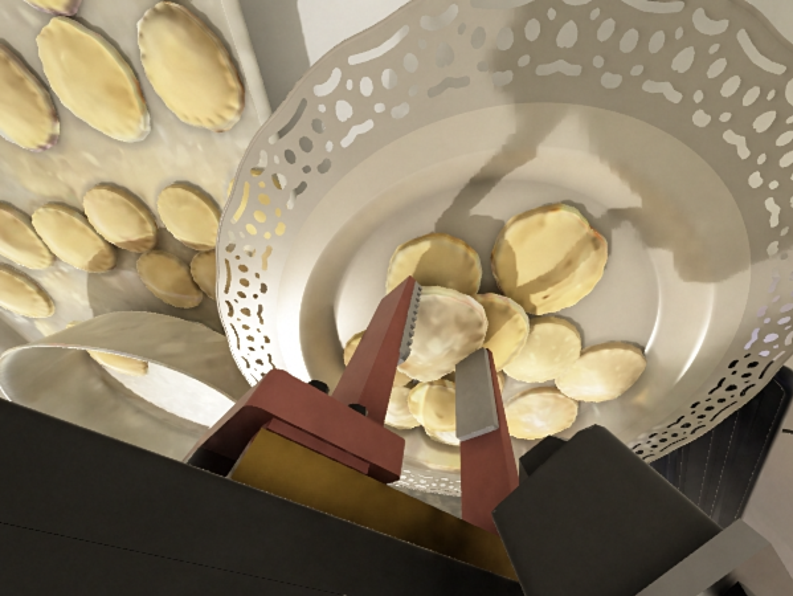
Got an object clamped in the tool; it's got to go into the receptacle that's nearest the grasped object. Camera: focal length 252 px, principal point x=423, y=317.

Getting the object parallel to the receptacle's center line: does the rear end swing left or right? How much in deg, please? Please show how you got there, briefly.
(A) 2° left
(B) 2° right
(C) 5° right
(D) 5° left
Leading end at x=431, y=337
10 mm back along its center line: x=432, y=350
If it were straight, that would be at x=430, y=350
The difference has a component of 1.8 px right
At about 2.13 px/mm, that's 1.8 / 2.13 = 0.8 mm
Its rear end leans asin(0.8 / 10) = 5° that way, so its leading end points left
Answer: D
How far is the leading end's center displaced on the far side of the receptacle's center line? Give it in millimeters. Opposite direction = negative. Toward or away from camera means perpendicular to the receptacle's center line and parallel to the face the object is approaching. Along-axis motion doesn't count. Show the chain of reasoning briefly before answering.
Leading end at x=431, y=337, receptacle at x=489, y=370
Gap along the axis ≈ 6.5 mm
Pushed straight in, it lands at x=431, y=329
Its miss has a component of 45.7 px toward the camera
Scale that way ≈ 1.39 px/mm
Offset = 45.7 / 1.39 = 32.9 mm
Answer: -32.9
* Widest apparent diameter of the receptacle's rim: 418 px
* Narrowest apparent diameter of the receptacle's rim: 313 px
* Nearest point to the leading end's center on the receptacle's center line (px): x=490, y=378
